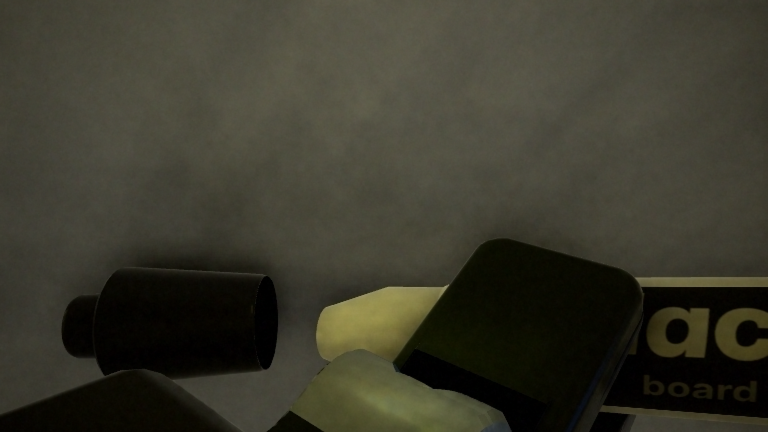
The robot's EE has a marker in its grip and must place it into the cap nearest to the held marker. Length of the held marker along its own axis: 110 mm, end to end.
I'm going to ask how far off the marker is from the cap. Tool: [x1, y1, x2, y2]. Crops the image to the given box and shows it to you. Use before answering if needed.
[220, 210, 430, 420]
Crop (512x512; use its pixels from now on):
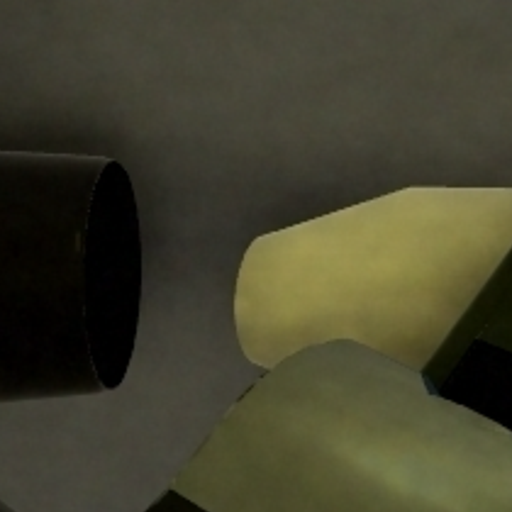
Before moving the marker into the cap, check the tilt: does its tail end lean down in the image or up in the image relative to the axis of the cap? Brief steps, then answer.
Leading end at [262, 299]
10 mm back along its center line: [410, 305]
If it were straight, that would be at [419, 296]
The difference has a component of 8.3 px down in the image
At about 16.35 px/mm, that's 8.3 / 16.35 = 0.5 mm
Its tail end leans asin(0.5 / 10) = 3° that way, so its leading end points up in the image
Answer: down
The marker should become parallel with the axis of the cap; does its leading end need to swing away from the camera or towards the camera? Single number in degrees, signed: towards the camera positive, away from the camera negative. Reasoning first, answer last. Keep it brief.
If it were straight, the marker would be seen about 81° from end-on
It's seen about 65° from end-on
Its tail end leans 81 - 65 = 16° towards the camera, so its leading end points away from the camera
Answer: 16
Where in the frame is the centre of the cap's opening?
[109, 273]
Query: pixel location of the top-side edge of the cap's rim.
[110, 160]
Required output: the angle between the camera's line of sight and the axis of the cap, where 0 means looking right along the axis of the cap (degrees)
75°
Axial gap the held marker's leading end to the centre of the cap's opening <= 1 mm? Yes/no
no
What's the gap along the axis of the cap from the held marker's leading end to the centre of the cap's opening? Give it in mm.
9.9 mm
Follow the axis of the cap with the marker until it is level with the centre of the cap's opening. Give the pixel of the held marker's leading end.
[108, 302]
